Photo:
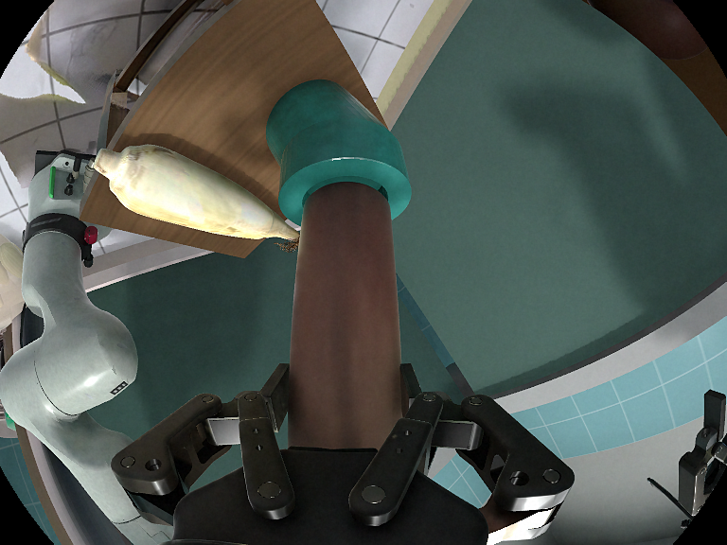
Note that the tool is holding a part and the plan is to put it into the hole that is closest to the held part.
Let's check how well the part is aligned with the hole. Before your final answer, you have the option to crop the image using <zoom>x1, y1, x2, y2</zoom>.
<zoom>120, 145, 520, 545</zoom>
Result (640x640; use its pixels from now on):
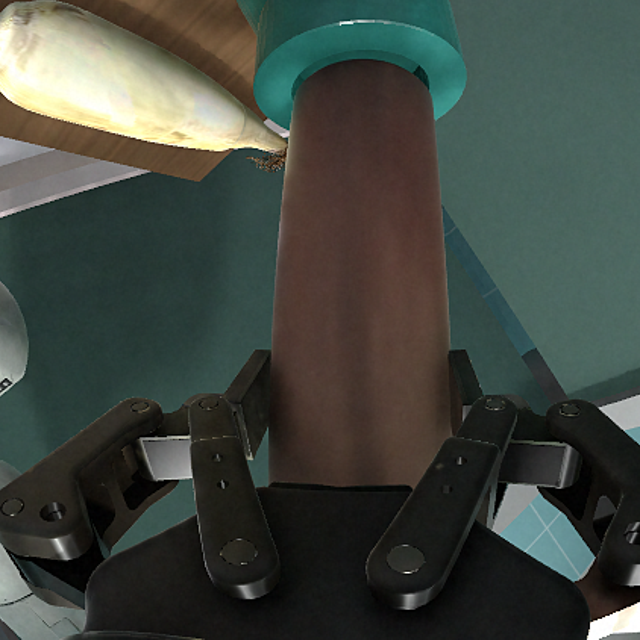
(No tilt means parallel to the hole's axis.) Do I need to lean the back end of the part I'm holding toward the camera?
No.
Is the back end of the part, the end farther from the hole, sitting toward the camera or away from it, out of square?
Toward the camera
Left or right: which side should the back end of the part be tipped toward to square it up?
Right
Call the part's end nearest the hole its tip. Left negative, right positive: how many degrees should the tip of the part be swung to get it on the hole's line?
-4°
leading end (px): [363, 104]
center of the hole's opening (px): [360, 93]
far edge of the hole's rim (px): [363, 127]
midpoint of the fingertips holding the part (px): [361, 370]
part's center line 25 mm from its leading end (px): [362, 149]
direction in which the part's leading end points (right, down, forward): [-0.02, -0.90, 0.44]
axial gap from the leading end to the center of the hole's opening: 0.0058 m
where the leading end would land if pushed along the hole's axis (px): [362, 93]
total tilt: 8 degrees
